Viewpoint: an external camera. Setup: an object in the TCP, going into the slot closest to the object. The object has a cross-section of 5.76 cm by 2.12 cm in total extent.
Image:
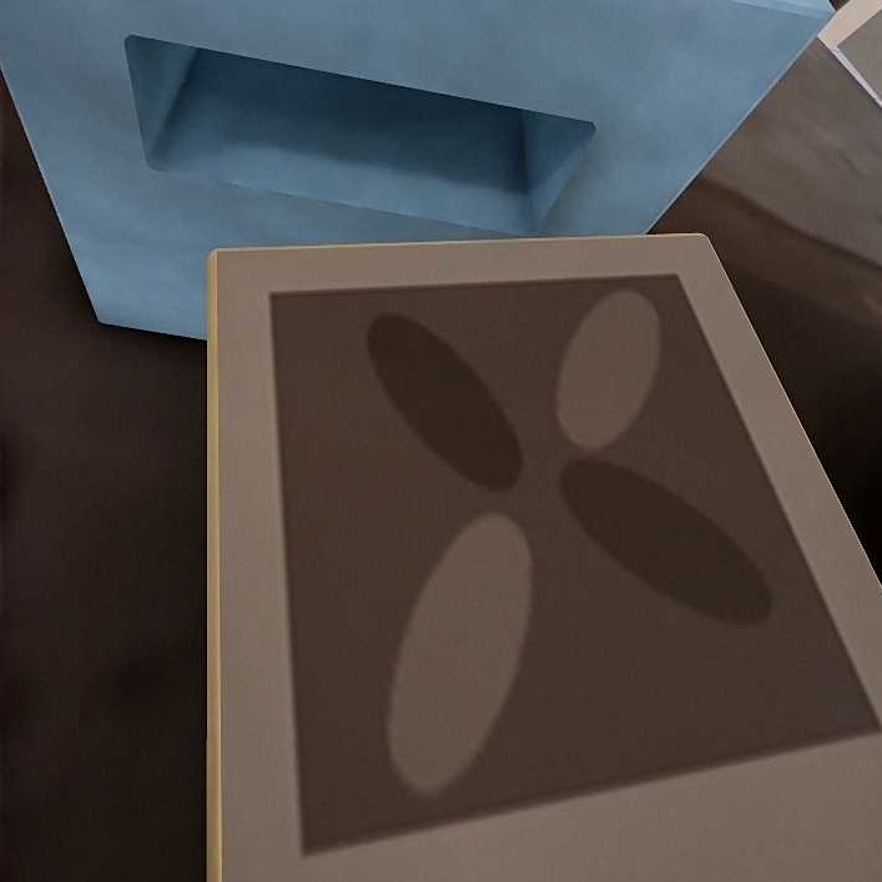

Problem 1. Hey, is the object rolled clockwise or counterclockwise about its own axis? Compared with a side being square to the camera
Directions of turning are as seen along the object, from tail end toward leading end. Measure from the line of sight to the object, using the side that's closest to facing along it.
Clockwise

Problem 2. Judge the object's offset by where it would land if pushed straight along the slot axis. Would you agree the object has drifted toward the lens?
No

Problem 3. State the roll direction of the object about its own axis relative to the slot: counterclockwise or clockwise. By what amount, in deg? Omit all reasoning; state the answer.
0°

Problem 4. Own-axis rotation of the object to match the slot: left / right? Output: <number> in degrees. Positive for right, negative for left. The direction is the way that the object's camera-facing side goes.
0

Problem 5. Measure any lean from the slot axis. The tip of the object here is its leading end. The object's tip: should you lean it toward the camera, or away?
away

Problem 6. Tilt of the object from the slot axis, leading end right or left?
Left

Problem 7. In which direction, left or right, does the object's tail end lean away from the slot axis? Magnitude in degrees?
13° right

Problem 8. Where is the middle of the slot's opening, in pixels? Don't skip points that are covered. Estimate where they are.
(354, 148)

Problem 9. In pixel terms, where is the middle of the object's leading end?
(451, 282)

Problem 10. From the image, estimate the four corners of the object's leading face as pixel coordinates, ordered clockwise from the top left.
(206, 243), (709, 227), (620, 309), (217, 331)

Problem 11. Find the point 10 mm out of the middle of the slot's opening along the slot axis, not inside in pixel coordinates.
(345, 202)

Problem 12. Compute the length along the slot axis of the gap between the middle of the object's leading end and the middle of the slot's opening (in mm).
18.9

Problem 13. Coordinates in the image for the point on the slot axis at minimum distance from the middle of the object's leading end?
(337, 258)

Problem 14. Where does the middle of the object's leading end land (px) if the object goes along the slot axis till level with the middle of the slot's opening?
(453, 171)

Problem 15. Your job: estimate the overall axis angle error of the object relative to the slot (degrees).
14
